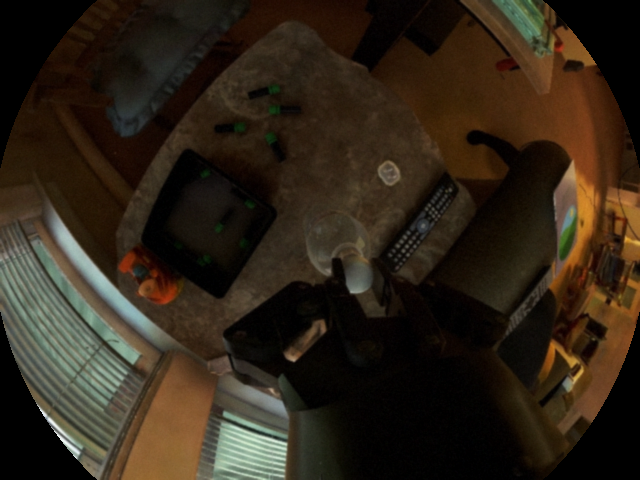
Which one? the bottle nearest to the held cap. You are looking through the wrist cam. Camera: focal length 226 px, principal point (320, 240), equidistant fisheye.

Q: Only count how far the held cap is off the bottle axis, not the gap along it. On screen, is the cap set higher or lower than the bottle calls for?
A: lower

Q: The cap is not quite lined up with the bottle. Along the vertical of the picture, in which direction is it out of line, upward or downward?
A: Downward

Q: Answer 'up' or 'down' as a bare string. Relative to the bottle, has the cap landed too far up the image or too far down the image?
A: down
